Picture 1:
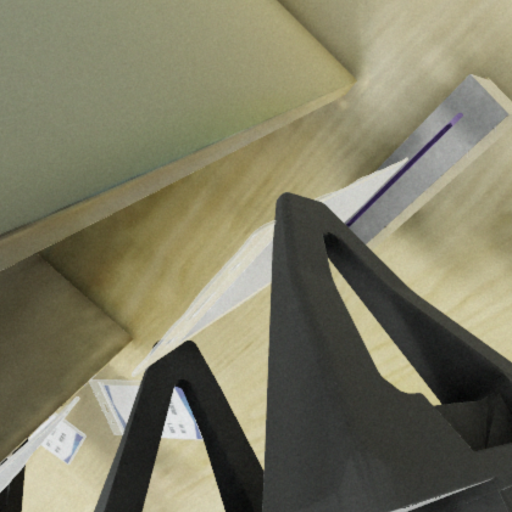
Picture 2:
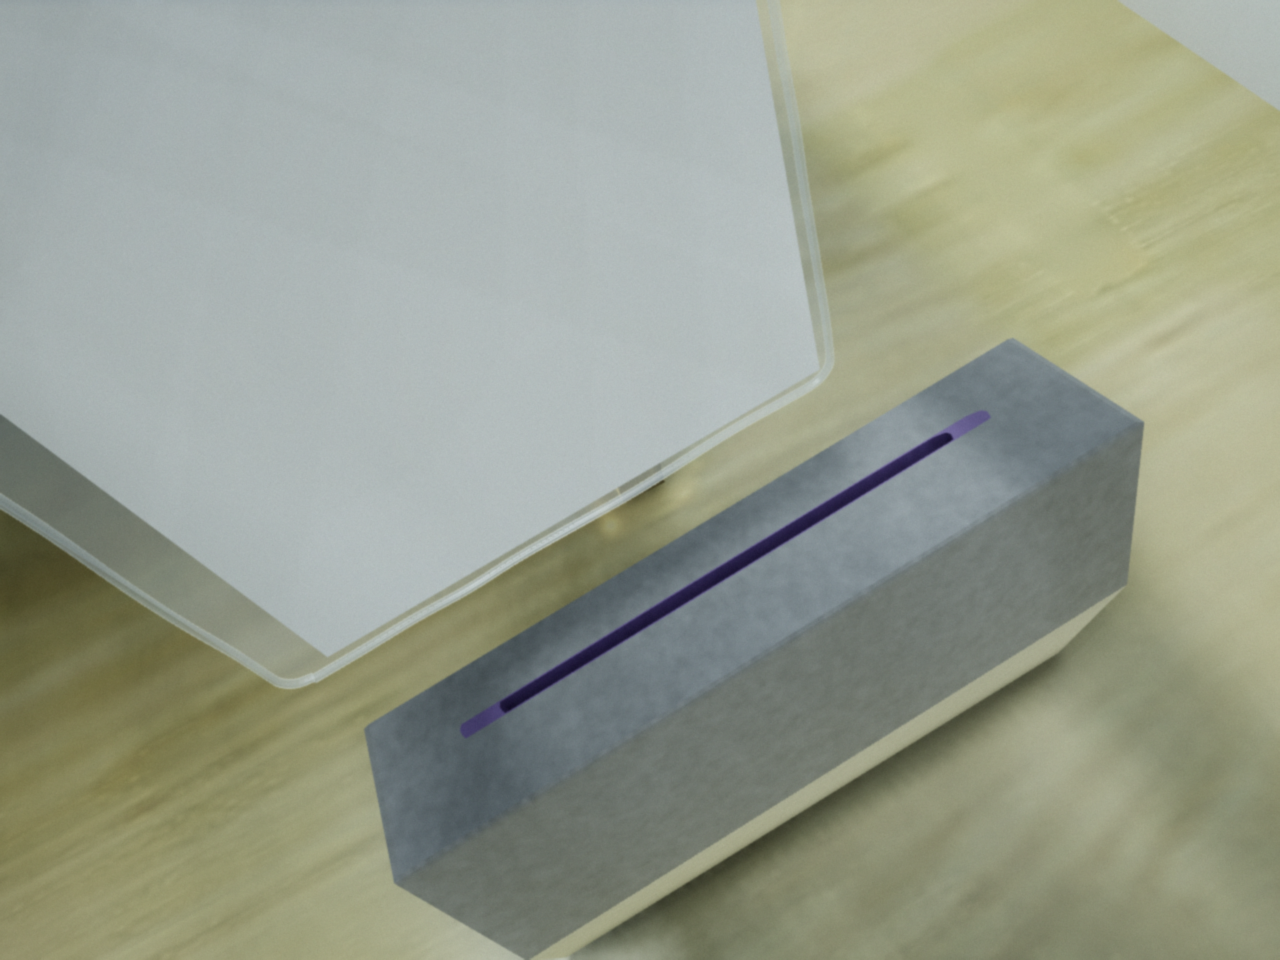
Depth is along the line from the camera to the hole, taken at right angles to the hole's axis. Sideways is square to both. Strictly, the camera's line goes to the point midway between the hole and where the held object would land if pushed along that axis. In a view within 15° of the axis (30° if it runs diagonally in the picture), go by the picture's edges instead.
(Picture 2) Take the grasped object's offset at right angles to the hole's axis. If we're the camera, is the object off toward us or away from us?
toward us
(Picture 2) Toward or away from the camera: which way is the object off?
Toward the camera
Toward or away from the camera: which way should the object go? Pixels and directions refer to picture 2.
Away from the camera
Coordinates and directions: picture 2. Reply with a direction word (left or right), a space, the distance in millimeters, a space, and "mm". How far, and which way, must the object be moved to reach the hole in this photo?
right 16 mm
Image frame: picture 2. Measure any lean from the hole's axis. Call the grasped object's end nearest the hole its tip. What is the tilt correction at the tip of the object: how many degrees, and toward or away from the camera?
6.5° toward the camera
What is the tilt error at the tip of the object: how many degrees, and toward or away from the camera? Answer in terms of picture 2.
6.5° away from the camera
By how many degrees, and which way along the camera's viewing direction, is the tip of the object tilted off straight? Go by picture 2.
6.5° away from the camera
